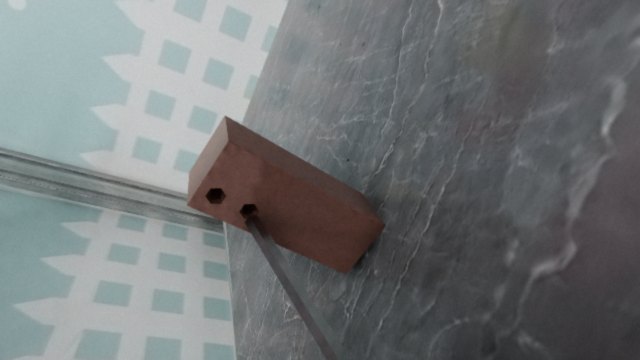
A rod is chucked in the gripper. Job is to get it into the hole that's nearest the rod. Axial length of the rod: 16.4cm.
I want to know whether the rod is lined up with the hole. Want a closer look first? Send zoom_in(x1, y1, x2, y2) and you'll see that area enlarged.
zoom_in(200, 190, 300, 290)
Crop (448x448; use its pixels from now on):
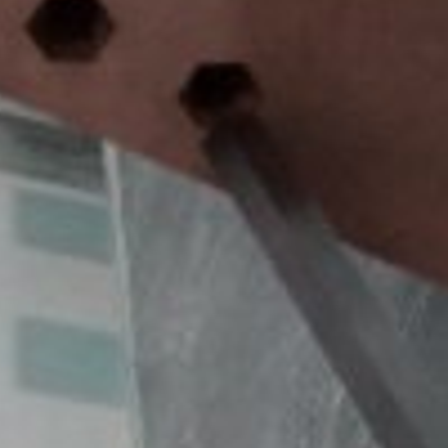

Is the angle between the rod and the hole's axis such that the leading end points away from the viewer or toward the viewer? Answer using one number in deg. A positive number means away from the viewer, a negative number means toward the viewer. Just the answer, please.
-4

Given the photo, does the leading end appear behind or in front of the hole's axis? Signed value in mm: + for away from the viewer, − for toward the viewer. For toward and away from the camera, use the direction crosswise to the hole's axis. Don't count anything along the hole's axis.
2.3

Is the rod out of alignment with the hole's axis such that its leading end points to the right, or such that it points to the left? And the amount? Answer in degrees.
Left, 13°

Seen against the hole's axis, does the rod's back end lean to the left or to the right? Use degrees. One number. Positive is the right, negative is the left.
13
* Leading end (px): (234, 139)
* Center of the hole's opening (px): (220, 96)
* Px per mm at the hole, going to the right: 13.8
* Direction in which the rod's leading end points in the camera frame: [-0.47, -0.46, 0.76]
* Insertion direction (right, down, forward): [-0.25, -0.45, 0.86]
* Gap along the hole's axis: 2.5 mm
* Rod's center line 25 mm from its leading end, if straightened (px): (277, 359)
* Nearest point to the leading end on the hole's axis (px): (224, 114)
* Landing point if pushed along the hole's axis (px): (231, 121)
